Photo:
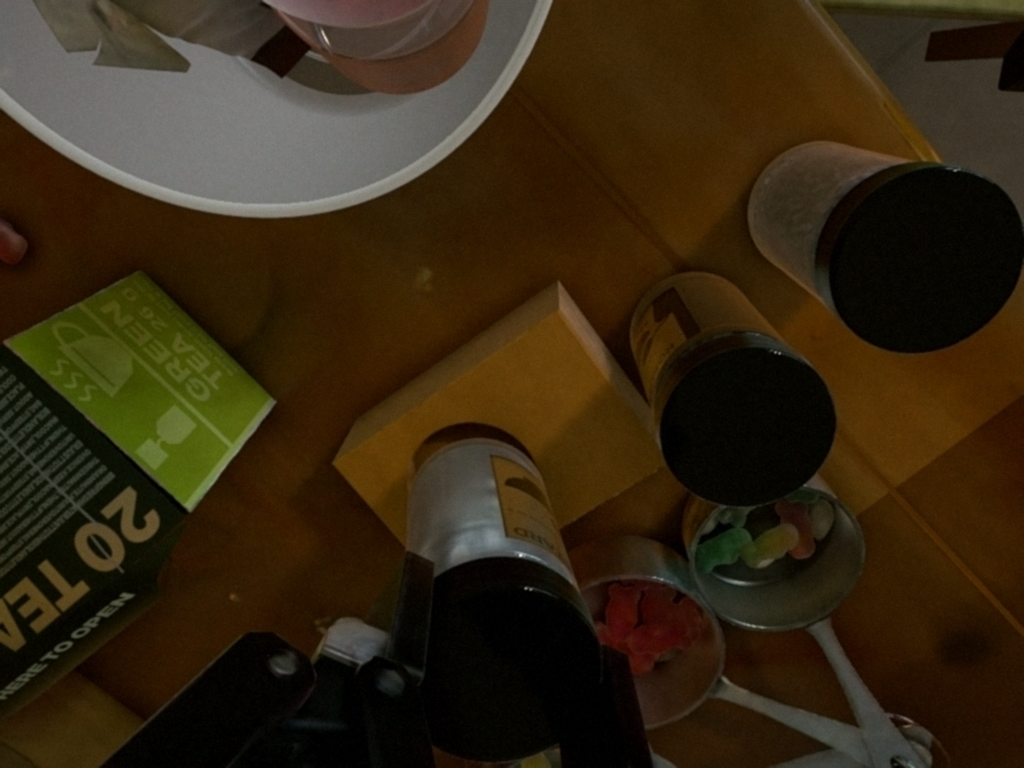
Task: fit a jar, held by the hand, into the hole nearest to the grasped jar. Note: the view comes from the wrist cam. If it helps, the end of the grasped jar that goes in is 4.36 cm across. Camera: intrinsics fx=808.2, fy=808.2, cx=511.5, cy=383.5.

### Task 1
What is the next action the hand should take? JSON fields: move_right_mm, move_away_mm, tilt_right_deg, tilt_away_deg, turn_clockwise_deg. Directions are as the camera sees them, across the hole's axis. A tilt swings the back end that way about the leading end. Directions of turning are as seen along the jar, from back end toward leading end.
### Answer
{"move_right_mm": -2.3, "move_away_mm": 2.6, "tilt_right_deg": -7, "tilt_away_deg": 5, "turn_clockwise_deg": 0}
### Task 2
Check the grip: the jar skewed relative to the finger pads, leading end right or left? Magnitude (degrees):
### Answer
1° left
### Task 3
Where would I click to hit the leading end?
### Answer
[476, 500]
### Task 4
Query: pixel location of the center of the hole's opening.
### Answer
[472, 483]
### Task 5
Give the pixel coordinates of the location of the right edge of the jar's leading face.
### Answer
[542, 508]
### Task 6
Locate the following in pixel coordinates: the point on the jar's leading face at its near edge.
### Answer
[487, 437]
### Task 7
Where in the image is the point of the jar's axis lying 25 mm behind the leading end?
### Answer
[481, 536]
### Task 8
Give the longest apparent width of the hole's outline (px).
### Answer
132
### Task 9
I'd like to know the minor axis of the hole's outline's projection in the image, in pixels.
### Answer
117
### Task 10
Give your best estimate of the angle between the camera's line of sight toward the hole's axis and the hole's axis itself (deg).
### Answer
28
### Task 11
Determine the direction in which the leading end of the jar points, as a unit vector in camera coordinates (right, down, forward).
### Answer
[-0.10, -0.29, 0.95]
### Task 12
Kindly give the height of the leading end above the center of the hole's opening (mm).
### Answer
15.7
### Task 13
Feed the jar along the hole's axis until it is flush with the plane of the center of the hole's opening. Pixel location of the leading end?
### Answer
[480, 477]
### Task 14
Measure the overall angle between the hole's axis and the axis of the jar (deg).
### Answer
9
